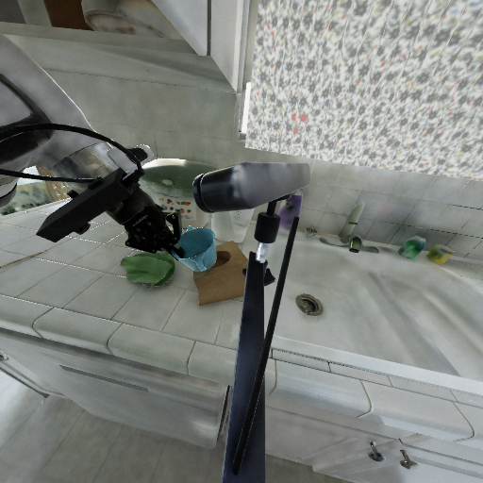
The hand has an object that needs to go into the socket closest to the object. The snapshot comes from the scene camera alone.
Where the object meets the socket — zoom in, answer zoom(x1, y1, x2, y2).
zoom(150, 210, 250, 310)
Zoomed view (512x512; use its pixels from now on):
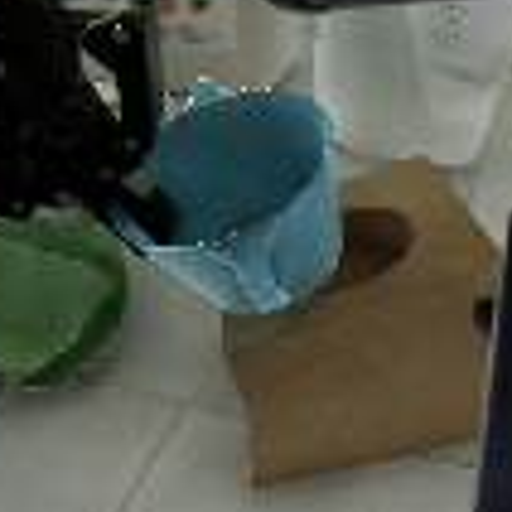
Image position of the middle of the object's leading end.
x=275, y=258
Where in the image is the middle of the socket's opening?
x=336, y=248
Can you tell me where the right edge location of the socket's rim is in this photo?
x=413, y=221
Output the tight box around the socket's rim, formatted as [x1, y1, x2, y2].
[257, 207, 415, 297]
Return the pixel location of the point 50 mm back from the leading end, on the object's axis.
x=233, y=186
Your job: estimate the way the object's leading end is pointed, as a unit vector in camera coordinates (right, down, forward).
[0.21, 0.71, 0.68]
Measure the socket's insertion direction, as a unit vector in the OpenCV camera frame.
[0.21, 0.89, 0.41]
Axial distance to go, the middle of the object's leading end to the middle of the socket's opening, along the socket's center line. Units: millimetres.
Can't tell exactly at this size: roughly 0 to 35 mm. A closer look would settle it.
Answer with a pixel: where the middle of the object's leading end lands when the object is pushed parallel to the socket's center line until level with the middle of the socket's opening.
x=281, y=274
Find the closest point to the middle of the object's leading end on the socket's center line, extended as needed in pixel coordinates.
x=331, y=232
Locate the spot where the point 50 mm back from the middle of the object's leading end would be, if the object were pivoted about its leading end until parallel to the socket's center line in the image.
x=241, y=165
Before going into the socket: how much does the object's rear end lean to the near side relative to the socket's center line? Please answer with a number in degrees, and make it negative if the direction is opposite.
17
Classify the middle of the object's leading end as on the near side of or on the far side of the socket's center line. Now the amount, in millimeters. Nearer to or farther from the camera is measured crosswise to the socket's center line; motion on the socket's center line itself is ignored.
Can't tell exactly from this view: somewhere between 11.0 mm to the near side and 10.0 mm to the far side. I'd look again from closer, or from another side.
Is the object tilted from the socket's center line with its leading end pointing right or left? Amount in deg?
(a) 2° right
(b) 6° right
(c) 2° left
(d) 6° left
b
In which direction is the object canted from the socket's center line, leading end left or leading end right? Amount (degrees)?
right, 6°
